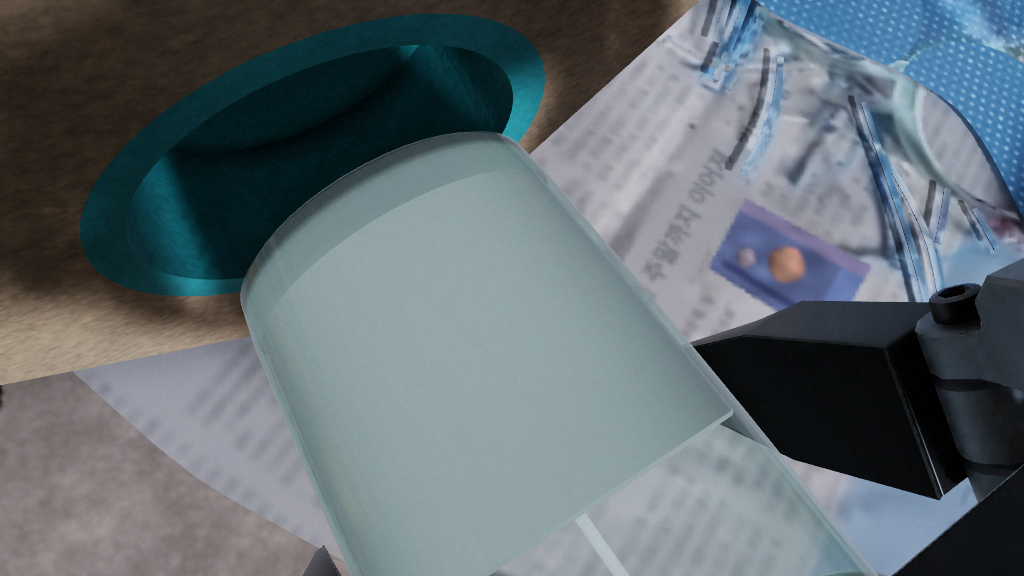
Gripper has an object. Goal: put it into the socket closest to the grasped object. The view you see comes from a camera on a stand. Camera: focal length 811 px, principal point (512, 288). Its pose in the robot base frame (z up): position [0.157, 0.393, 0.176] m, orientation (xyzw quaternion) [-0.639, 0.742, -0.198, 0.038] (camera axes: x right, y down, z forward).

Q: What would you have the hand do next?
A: Tilt the object's back end 5° left and 3° away from the camera, pivoting on its leading end. Move the object 4 mm left and 9 mm toward the camera. Then slide it straight in.
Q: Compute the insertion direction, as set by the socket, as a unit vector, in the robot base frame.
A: [0.96, 0.29, 0.00]
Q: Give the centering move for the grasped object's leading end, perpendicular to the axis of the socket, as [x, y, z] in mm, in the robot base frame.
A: [-1.6, 5.4, 7.8]
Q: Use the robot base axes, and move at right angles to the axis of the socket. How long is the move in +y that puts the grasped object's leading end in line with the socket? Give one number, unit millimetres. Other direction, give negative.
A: 5
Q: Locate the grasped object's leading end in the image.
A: (387, 231)
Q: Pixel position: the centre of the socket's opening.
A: (335, 178)
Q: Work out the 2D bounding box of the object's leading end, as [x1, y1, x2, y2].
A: [236, 124, 519, 320]
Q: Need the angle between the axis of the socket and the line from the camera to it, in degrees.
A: 65°
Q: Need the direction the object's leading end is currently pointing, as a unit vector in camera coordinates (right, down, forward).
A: [-0.53, -0.81, 0.26]
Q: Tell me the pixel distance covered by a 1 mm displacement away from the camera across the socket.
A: 2.7
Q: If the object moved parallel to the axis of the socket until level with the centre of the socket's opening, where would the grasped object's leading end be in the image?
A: (366, 189)
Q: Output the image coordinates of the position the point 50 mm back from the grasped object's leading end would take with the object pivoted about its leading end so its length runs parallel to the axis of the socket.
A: (521, 506)
